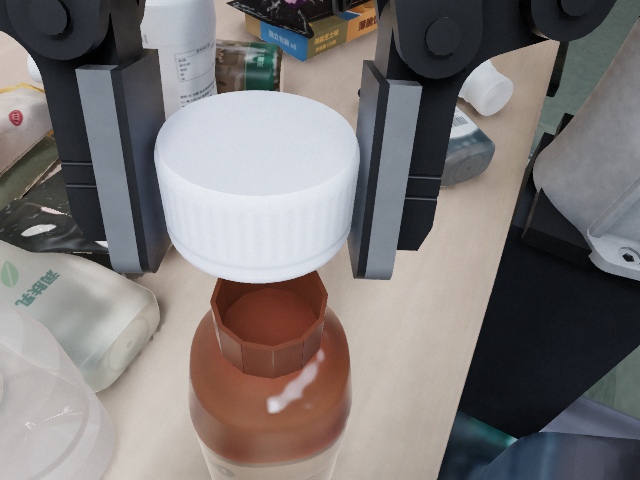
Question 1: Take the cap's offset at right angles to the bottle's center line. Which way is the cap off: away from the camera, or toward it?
toward

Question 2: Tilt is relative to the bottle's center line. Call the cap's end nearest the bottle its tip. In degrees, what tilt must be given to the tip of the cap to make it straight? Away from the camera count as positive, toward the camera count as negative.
+7°

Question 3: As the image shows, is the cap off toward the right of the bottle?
No

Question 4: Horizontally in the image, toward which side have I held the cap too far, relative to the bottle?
The left.

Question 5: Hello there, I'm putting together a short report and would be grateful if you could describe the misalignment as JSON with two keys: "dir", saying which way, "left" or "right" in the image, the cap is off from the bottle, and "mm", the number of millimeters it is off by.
{"dir": "left", "mm": 2}
